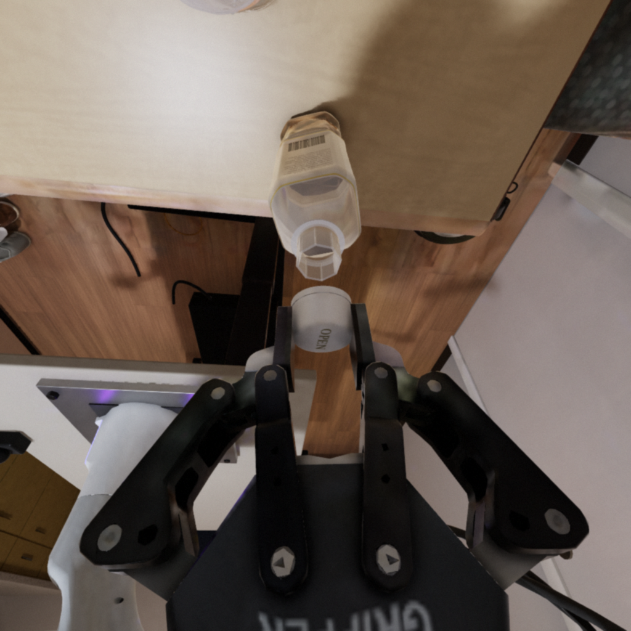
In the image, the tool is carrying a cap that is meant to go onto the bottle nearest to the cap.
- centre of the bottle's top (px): x=318, y=263
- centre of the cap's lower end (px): x=321, y=304
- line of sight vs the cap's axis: 54.0°
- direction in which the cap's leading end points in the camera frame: [-0.03, -0.83, 0.56]
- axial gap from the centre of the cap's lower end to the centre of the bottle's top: 26.4 mm
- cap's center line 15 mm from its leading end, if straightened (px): x=322, y=325
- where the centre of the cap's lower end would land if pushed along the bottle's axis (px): x=319, y=273

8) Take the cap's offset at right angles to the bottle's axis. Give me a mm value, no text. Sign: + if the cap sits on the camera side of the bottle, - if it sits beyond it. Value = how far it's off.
-7.0

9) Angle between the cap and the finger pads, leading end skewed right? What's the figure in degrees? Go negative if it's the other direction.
-0.4

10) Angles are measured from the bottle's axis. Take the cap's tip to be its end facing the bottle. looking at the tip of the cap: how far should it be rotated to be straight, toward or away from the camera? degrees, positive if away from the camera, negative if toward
+11.2°

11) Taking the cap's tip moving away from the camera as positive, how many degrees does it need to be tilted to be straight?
11.2°
